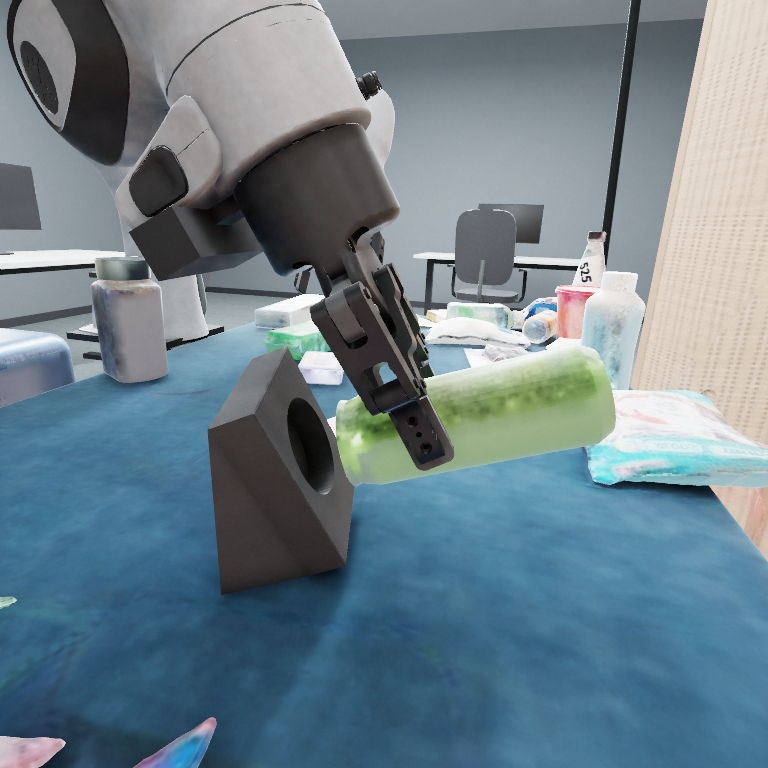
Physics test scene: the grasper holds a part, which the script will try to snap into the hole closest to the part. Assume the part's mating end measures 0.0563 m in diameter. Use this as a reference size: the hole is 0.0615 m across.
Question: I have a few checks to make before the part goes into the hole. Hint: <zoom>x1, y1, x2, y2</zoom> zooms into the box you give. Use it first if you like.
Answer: <zoom>210, 150, 650, 590</zoom>
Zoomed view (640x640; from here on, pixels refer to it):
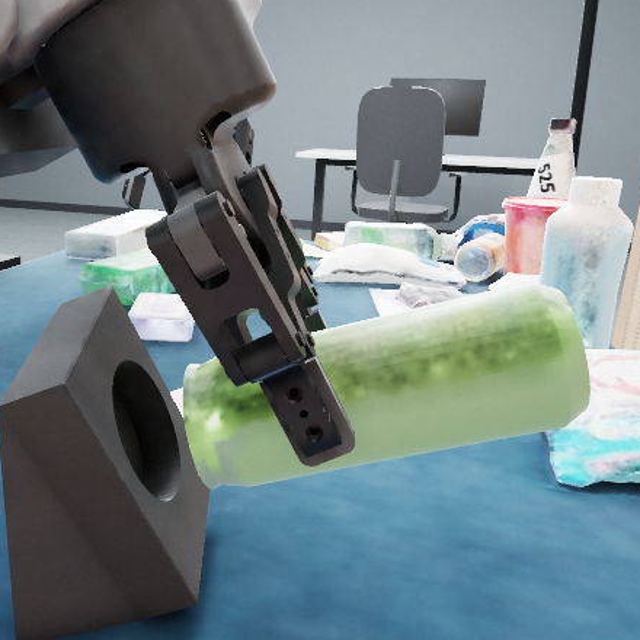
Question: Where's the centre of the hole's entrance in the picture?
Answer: (148, 429)
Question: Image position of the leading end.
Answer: (201, 426)
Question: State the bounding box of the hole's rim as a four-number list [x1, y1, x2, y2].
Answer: [112, 359, 180, 500]
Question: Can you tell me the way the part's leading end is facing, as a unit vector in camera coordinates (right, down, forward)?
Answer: [-0.96, 0.22, 0.17]
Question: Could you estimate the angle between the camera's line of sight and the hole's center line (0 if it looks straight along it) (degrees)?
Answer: 69°
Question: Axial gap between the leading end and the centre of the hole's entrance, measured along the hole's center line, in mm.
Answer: 21.7 mm
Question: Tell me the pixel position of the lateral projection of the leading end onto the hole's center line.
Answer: (195, 413)
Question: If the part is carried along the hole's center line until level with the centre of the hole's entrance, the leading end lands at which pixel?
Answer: (154, 441)
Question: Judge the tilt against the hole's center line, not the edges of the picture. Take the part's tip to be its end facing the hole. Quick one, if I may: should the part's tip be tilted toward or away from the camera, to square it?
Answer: Away
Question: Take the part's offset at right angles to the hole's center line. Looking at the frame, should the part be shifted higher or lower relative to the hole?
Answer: Higher
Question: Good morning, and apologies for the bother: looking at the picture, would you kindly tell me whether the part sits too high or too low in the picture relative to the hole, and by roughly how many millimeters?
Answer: Too low, by 5.8 mm
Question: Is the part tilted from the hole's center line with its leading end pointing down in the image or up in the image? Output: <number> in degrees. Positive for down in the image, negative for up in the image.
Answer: -6
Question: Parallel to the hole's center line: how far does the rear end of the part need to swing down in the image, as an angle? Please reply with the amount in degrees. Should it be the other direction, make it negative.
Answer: -6
